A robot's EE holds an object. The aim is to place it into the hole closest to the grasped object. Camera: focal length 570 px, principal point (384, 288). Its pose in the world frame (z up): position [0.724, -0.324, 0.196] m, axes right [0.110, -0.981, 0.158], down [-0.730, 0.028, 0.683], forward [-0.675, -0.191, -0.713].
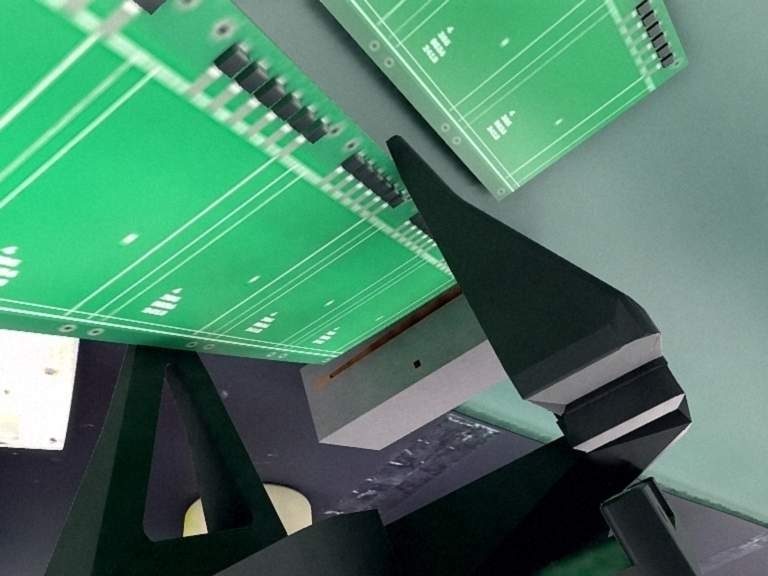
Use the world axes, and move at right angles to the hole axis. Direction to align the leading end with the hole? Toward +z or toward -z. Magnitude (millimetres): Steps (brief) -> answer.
Move toward the bottom of the picture ≈ 5.0 mm, along [-0.68, 0.44, 0.58]
Move further from the camera ≈ 2.1 mm, along [-0.29, 0.57, -0.77]
z: 5.0 × 0.58 + 2.1 × -0.77 = 1.3 mm
Final answer: 1.3 mm +z
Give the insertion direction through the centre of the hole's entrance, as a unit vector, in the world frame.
[-0.67, -0.70, -0.26]
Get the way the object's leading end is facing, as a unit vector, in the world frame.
[-0.69, -0.55, -0.46]
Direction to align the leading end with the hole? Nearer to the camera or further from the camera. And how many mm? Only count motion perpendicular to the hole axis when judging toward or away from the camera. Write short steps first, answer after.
Leading end at (404, 313), hole at (402, 326)
Gap along the axis ≈ 5.7 mm
Pushed straight in, it lands at (411, 317)
Its miss has a component of 4.2 px nearer to the camera
Scale that way ≈ 2.01 px/mm
Offset = 4.2 / 2.01 = 2.1 mm
Final answer: 2.1 mm further
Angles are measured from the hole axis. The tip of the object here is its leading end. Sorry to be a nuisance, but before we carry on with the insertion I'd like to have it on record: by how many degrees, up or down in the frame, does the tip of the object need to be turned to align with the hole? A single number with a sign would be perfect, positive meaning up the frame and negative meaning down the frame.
-2°
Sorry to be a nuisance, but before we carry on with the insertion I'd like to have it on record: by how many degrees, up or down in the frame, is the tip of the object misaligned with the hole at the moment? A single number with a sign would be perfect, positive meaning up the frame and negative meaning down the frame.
+2°
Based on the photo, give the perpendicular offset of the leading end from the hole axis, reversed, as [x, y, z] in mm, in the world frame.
[-4.0, 3.4, 1.3]
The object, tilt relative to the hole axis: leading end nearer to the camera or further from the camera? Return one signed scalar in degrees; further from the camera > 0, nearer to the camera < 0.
14
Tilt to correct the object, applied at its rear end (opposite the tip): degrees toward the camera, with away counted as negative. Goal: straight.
-14°
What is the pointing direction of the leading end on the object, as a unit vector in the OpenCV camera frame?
[0.40, 0.18, 0.90]
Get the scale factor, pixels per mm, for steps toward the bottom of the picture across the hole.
2.5
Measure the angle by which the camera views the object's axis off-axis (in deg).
23
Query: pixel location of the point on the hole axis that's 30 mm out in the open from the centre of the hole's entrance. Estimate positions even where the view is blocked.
(357, 307)
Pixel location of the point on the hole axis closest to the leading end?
(394, 323)
